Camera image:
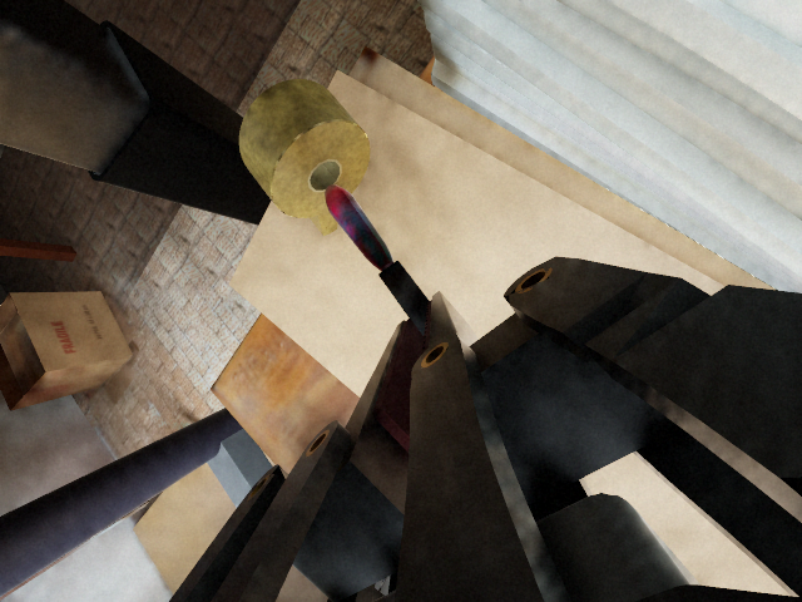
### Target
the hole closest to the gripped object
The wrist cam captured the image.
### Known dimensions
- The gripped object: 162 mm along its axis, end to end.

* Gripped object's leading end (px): [331, 191]
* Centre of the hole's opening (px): [325, 176]
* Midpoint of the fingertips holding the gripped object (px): [432, 328]
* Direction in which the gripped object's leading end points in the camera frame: [-0.56, -0.77, 0.30]
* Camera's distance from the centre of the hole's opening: 17.7 cm
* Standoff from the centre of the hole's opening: 8.6 mm
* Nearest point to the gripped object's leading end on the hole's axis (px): [334, 187]
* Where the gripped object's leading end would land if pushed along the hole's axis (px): [323, 181]
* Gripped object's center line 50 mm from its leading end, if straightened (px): [383, 255]

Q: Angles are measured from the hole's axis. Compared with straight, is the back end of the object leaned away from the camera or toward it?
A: Toward the camera

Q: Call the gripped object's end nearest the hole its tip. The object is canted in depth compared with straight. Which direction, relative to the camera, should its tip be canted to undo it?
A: Toward the camera

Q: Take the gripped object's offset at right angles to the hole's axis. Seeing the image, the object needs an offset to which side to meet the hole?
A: The right

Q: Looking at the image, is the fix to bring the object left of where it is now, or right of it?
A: The fix is to bring it right.

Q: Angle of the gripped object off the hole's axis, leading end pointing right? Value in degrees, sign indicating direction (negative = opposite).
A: 2

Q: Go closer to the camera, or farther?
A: Closer.

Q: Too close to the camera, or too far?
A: Too far.
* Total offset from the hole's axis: 3.2 mm
